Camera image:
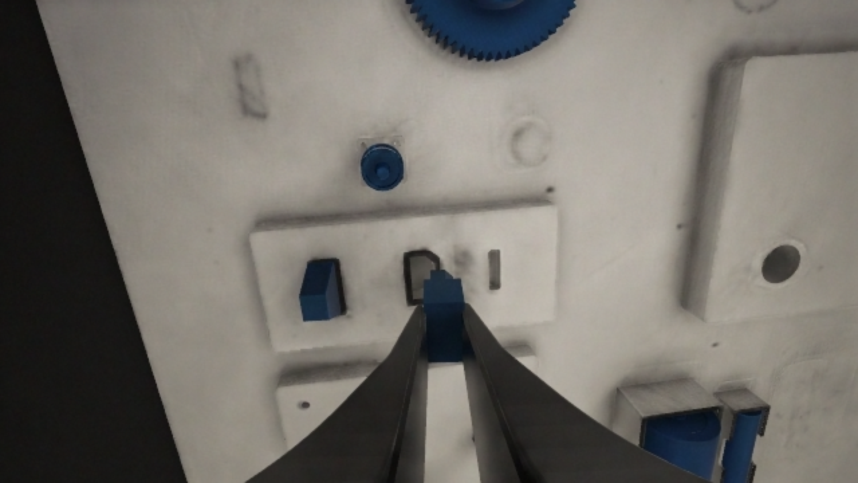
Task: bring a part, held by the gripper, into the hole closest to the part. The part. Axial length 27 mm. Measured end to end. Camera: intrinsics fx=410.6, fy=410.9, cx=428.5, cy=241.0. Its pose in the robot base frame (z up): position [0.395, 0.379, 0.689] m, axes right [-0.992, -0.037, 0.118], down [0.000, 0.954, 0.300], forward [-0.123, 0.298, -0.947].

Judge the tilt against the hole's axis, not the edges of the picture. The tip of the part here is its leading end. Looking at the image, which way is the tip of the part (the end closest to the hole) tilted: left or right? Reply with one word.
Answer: right

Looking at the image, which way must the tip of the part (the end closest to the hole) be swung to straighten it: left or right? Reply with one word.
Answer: left

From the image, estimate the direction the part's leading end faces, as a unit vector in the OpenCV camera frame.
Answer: [0.00, -0.37, 0.93]

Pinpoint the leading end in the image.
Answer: (442, 290)

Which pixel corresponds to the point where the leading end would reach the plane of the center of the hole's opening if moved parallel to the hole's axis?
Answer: (436, 275)

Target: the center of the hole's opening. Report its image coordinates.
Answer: (423, 277)

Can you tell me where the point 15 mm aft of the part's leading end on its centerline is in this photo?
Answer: (443, 312)

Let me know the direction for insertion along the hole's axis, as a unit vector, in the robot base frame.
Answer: [0.00, 0.00, -1.00]

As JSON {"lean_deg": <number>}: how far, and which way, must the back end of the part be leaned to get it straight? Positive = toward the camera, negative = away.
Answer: {"lean_deg": 2}

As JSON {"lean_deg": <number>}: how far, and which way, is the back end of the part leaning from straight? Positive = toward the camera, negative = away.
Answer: {"lean_deg": -2}

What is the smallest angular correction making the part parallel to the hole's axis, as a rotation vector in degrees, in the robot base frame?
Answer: [4, -7, 0]

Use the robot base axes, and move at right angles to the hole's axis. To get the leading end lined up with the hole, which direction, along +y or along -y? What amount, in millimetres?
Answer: 0.8 mm +y

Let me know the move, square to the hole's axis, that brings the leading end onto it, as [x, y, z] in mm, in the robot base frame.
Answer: [5.2, 0.8, 0.0]

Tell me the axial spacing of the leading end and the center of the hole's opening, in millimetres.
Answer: 14.3

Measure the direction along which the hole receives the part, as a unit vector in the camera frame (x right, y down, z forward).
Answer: [-0.12, -0.30, 0.95]

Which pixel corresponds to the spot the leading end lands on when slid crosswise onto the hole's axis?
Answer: (427, 293)

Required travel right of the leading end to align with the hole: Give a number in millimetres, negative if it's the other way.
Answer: -5.2

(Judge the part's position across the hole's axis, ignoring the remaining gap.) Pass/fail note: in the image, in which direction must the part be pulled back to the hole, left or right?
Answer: Left
